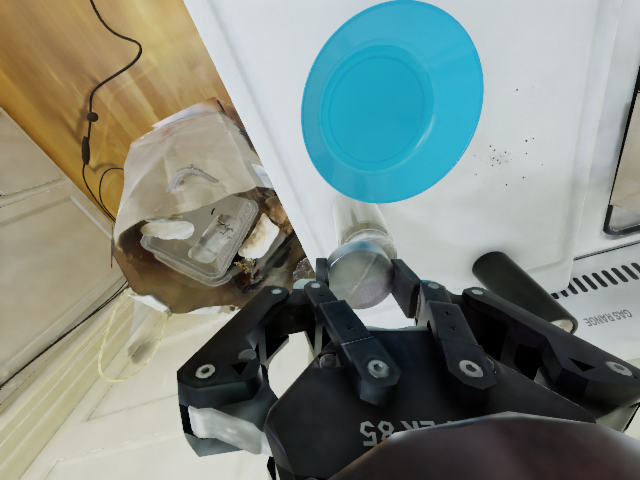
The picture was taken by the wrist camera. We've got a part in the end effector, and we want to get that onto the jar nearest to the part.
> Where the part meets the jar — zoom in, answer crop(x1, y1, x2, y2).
crop(260, 180, 410, 330)
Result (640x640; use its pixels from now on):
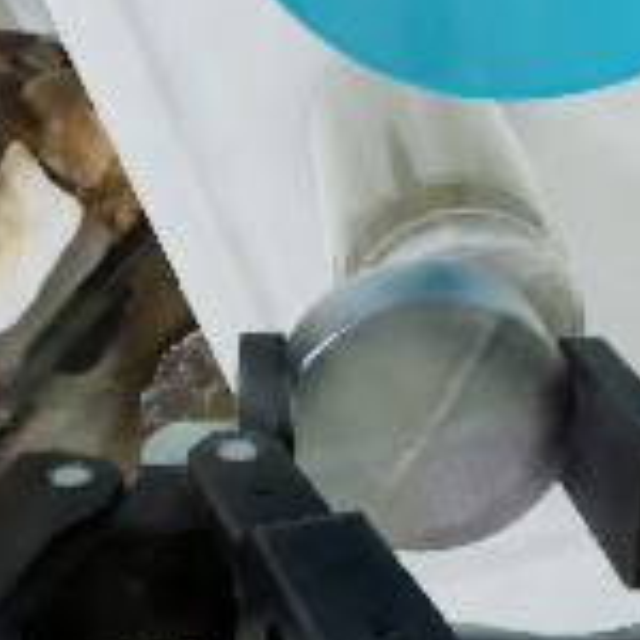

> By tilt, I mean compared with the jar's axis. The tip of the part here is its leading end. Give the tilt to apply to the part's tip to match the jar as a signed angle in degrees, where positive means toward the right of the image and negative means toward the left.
+3.3°

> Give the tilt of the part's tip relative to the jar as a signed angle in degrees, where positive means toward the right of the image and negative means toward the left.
-3.3°

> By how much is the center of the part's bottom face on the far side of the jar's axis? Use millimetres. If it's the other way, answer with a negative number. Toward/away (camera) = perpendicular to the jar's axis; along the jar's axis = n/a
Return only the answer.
0

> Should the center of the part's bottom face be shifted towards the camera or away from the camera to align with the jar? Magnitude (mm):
0 mm

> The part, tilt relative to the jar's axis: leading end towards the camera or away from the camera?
away

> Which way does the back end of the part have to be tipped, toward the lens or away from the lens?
Away from the lens

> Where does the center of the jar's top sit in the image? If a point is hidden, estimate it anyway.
[469, 341]

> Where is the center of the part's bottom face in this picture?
[413, 385]

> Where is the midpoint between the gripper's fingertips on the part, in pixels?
[414, 386]

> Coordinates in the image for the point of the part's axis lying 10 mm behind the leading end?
[424, 418]

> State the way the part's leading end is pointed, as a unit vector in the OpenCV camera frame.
[-0.02, -0.38, 0.92]

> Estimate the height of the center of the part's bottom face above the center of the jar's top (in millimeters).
8 mm

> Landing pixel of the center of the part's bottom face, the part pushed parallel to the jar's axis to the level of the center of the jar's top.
[407, 356]
